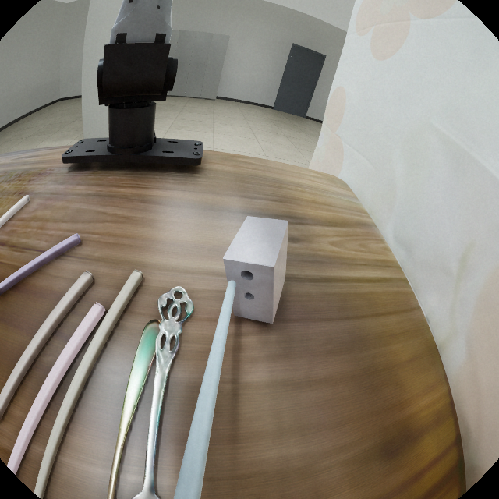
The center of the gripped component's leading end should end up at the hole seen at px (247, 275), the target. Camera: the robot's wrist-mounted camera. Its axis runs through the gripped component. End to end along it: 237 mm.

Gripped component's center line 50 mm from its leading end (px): (215, 359)
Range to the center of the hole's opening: 11.8 cm
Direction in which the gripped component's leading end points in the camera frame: [0.06, -0.42, 0.91]
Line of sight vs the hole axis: 50°
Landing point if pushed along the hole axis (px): (235, 276)
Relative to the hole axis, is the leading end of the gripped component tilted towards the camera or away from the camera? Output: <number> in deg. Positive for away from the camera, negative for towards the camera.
+19
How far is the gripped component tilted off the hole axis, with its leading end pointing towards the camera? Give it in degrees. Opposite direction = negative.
-19
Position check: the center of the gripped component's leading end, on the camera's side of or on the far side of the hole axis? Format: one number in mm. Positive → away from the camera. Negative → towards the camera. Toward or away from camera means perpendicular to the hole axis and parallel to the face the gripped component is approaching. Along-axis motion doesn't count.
+4.9
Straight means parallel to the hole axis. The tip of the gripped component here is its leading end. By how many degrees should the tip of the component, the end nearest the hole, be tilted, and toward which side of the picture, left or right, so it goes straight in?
8° to the right
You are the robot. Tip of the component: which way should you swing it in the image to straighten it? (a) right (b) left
a
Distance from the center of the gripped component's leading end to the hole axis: 7.2 mm
